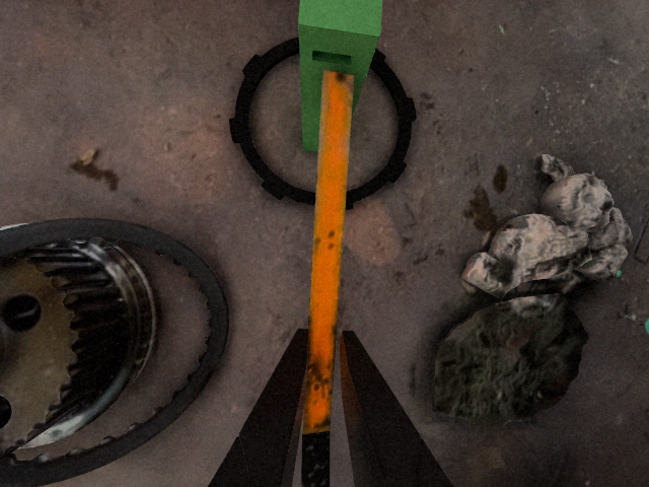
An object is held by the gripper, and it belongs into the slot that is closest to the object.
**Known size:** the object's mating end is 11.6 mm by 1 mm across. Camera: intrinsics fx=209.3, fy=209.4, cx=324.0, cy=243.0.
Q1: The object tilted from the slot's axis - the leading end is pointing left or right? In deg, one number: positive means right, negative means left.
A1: -0.7
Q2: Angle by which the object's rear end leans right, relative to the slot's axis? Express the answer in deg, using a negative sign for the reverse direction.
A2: 0.7
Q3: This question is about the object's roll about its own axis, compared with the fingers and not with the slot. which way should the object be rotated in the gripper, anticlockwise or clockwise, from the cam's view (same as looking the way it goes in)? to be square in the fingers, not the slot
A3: anticlockwise
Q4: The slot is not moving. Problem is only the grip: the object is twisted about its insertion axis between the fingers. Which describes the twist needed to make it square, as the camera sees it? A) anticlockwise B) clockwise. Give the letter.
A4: A
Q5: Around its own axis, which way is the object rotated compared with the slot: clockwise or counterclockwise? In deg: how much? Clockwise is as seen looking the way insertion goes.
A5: 7.2° clockwise
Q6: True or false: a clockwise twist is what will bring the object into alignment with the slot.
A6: False
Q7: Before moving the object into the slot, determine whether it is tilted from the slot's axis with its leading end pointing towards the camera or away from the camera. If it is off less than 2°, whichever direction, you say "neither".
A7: Towards
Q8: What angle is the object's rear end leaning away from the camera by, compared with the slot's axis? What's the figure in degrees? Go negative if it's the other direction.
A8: 6.3
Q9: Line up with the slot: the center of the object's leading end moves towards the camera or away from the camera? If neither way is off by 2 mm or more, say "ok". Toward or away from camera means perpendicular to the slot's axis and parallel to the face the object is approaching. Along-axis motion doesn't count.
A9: Towards
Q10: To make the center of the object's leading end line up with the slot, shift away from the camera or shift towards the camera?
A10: Towards
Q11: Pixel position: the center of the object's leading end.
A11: (338, 73)
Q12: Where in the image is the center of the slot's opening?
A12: (332, 58)
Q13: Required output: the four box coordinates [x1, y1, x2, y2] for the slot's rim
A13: [311, 50, 353, 65]
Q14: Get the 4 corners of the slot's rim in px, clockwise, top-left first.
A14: (312, 50), (353, 56), (351, 65), (311, 60)
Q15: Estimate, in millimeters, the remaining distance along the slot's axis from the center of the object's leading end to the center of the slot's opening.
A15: 3 mm
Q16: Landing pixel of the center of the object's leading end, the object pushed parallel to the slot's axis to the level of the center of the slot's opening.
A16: (339, 65)
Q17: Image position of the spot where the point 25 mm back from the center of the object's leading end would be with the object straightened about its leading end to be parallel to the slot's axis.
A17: (334, 141)
